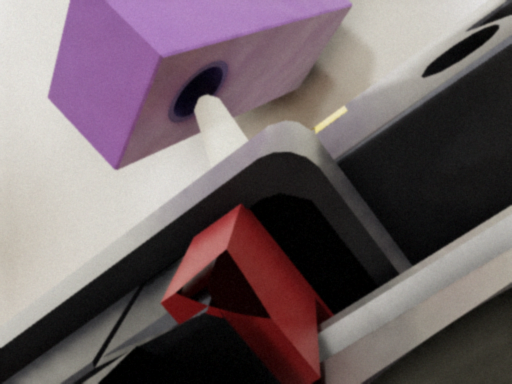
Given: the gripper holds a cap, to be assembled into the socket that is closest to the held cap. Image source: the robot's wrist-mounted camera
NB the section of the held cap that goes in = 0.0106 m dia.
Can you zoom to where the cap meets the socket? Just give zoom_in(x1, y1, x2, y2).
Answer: zoom_in(140, 20, 280, 160)
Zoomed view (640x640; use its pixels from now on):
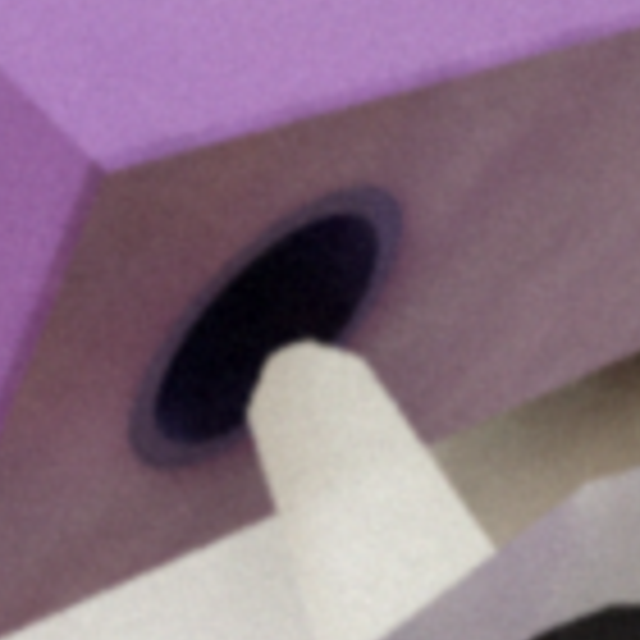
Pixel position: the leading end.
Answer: (290, 358)
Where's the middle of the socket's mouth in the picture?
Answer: (268, 331)
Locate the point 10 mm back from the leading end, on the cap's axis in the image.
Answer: (373, 526)
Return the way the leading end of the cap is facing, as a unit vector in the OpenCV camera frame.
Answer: [-0.43, -0.87, 0.23]
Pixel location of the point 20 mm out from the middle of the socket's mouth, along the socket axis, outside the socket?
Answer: (541, 600)
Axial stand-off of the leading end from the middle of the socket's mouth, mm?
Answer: 2 mm
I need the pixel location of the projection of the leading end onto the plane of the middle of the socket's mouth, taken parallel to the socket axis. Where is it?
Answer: (263, 332)
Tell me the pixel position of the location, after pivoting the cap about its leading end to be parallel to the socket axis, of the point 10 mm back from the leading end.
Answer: (426, 492)
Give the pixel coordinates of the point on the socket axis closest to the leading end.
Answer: (295, 358)
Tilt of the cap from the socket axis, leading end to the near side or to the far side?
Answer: far side
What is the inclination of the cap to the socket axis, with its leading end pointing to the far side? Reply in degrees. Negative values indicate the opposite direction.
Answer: 4.1
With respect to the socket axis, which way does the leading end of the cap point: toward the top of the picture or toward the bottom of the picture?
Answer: up
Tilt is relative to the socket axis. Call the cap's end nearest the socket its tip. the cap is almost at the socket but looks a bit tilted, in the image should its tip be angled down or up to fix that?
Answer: its tip should be angled down.
